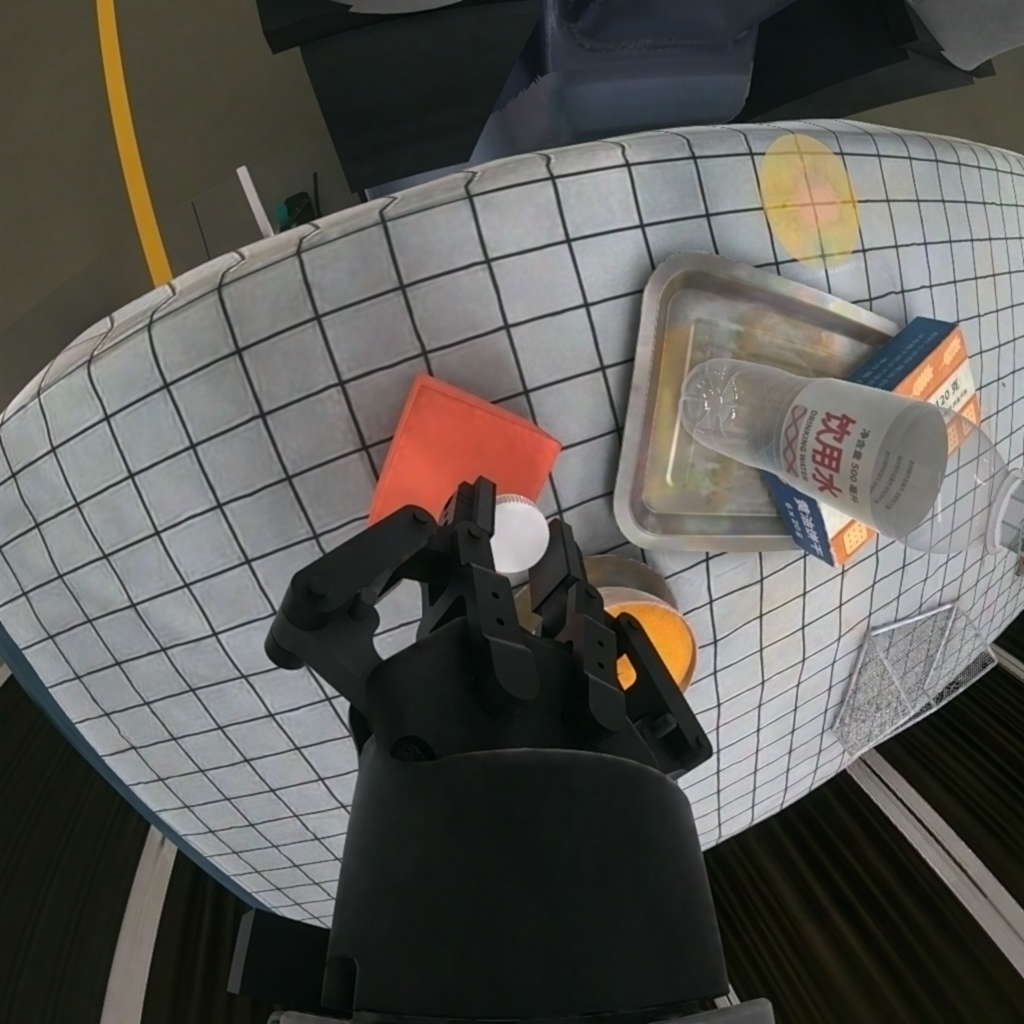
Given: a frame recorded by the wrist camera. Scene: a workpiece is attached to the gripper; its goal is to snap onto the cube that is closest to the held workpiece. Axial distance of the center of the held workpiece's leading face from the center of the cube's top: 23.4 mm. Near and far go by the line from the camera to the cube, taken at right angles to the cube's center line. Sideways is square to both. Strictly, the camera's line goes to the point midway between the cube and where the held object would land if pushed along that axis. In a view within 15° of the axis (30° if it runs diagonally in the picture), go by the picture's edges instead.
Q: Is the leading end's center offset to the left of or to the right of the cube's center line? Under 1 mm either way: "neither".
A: Right

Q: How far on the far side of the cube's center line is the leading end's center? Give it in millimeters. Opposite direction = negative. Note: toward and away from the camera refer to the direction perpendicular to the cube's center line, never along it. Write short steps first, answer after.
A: Leading end at (507,528), cube at (462,489)
Gap along the axis ≈ 23.4 mm
Pushed straight on, it lands at (496,508)
Its miss has a component of 31.6 px to the far side
Scale that way ≈ 2.16 px/mm
Offset = 31.6 / 2.16 = 14.6 mm
Final answer: 14.6

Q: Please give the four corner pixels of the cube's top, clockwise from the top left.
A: (421,384), (564,443), (499,580), (361,536)

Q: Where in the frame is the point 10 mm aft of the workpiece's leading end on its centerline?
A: (511,537)

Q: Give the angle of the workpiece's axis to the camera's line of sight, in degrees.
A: 22°

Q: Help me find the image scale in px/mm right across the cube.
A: 2.3
